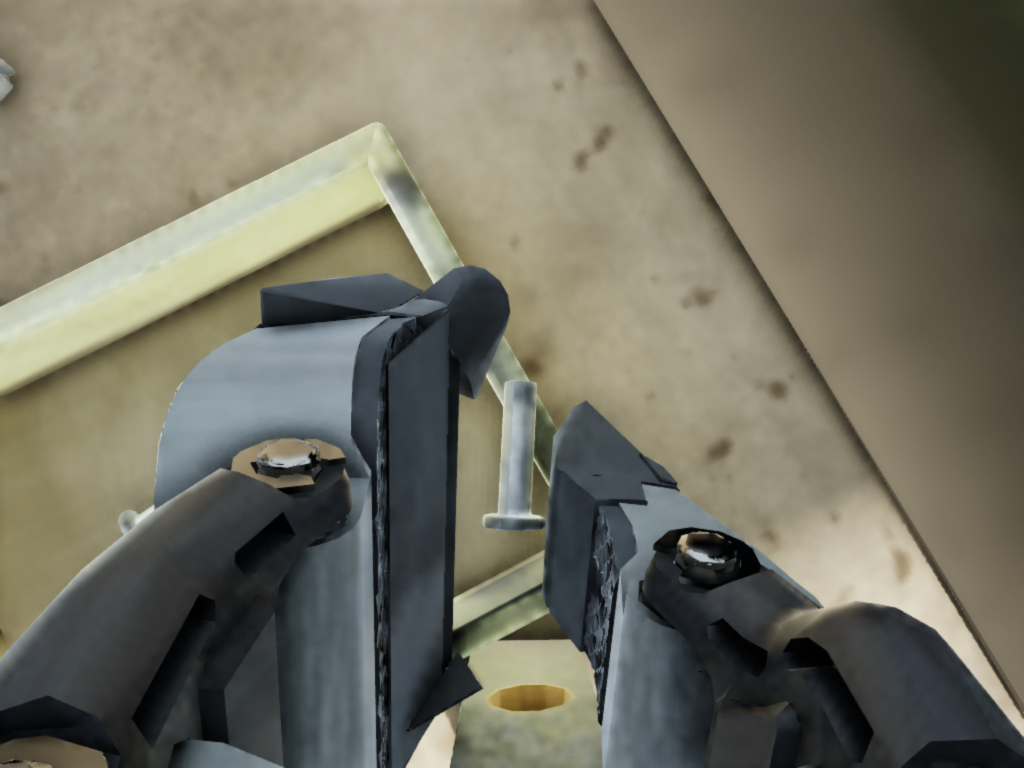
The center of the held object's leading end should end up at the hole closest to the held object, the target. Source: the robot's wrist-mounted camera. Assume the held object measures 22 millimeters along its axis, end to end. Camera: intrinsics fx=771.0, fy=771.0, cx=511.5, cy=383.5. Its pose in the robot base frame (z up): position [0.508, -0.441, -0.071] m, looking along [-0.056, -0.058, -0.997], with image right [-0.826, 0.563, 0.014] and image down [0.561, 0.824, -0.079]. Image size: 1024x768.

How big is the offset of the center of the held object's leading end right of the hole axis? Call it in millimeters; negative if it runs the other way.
-2

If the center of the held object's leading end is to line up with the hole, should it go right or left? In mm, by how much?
2 mm right

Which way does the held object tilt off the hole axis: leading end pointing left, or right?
Left

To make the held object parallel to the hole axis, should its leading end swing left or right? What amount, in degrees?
4° right

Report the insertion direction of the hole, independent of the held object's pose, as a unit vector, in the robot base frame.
[0.55, 0.83, 0.00]

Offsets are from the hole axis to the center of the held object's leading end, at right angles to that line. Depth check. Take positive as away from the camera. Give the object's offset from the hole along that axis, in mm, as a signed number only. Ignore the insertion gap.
-1

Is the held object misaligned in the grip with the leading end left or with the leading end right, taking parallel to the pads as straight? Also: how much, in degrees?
1° left

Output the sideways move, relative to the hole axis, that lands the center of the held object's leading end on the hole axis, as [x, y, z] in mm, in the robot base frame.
[-1.7, 1.1, -0.7]

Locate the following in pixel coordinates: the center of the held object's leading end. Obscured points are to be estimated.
(513, 527)

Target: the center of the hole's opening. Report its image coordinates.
(529, 697)

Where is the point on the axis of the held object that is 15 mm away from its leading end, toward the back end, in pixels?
(518, 429)

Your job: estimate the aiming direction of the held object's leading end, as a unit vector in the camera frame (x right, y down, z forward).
[-0.05, 1.00, -0.07]

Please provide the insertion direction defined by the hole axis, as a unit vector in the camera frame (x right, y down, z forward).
[0.01, 1.00, -0.08]

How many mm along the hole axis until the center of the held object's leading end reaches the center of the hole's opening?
25 mm

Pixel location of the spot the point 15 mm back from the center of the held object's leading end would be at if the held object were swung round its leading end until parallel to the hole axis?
(512, 429)

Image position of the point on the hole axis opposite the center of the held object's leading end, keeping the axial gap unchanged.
(527, 527)

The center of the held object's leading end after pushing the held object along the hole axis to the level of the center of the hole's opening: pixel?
(516, 698)
